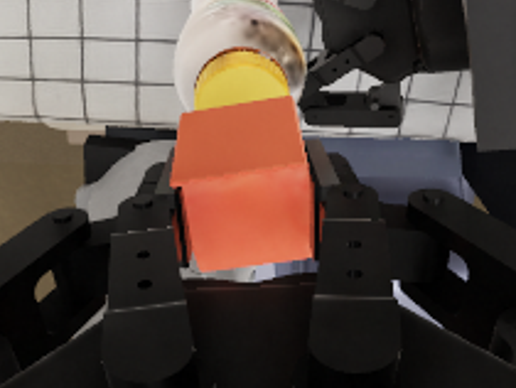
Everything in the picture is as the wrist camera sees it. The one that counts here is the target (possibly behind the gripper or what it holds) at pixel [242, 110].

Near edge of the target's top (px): [239, 65]

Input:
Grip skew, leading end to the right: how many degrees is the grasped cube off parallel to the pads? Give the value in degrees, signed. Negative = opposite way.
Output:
0

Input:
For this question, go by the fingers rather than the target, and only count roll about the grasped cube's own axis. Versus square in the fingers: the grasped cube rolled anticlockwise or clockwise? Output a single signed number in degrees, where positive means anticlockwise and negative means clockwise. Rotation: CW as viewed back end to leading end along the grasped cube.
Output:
+7
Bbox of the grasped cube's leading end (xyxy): [179, 92, 305, 196]

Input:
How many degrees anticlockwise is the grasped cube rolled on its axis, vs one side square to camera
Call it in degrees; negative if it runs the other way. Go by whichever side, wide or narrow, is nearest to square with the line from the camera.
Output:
+8
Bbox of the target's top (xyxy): [195, 65, 290, 151]

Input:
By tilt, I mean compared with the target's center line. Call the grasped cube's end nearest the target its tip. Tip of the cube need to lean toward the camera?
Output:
No

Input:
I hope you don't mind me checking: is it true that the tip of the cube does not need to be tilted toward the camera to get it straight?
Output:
Yes
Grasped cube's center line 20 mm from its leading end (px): [247, 188]
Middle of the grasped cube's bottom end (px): [245, 148]
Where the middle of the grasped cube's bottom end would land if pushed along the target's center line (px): [242, 102]

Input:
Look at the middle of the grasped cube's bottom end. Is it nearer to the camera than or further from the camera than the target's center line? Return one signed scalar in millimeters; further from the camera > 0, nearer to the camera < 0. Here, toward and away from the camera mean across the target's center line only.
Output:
-4

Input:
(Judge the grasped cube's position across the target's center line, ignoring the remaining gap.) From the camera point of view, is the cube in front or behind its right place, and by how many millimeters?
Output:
In front, 4 mm
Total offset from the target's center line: 4 mm
